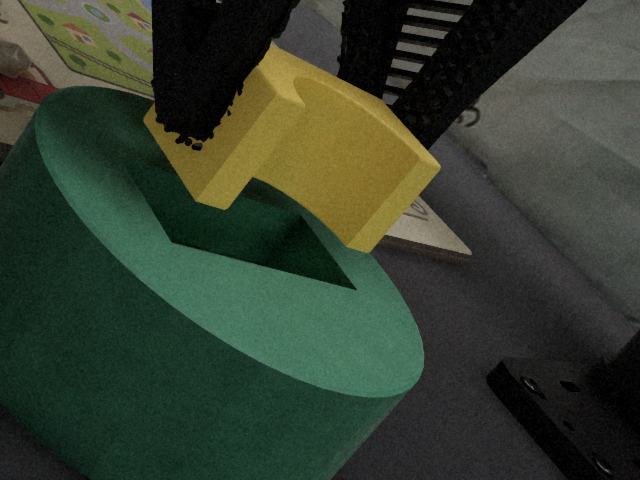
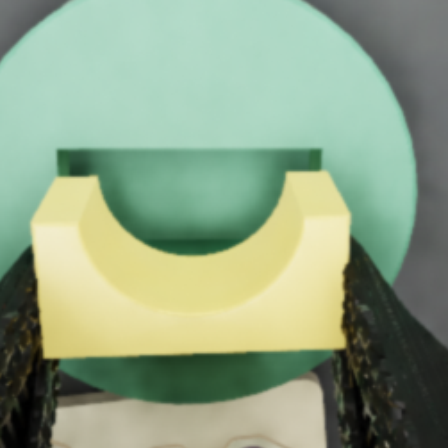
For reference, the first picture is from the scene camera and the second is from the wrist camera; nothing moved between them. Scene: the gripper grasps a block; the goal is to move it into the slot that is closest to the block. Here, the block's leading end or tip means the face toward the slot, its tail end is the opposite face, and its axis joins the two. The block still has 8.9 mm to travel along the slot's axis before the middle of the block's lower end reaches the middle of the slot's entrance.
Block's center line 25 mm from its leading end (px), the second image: [193, 281]
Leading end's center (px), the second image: [194, 232]
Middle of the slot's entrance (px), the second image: [190, 209]
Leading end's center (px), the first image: [260, 192]
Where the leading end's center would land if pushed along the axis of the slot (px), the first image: [239, 221]
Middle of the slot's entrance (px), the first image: [244, 227]
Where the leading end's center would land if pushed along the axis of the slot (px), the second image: [193, 217]
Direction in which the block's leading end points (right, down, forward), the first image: [-0.60, 0.73, 0.32]
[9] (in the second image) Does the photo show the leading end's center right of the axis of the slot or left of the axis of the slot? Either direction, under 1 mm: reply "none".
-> none
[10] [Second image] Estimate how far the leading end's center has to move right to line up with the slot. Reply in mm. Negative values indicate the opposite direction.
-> -0.6
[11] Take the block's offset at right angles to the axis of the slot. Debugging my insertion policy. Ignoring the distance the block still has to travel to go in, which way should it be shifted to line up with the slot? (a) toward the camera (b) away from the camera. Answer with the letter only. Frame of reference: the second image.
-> a
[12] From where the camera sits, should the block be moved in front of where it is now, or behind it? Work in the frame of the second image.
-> in front
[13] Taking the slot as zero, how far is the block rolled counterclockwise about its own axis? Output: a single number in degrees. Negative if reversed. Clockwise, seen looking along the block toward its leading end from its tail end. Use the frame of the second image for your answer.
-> 1
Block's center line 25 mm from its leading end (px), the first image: [326, 108]
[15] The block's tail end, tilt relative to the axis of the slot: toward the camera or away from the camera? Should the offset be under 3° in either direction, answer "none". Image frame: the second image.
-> none
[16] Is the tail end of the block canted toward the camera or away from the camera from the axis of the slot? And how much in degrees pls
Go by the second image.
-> Toward, 1°
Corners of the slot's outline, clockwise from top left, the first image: [119, 156], [301, 215], [357, 290], [171, 242]
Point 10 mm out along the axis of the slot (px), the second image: [191, 226]
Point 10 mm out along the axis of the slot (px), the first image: [269, 194]
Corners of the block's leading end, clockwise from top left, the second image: [56, 175], [326, 169], [323, 285], [66, 293]
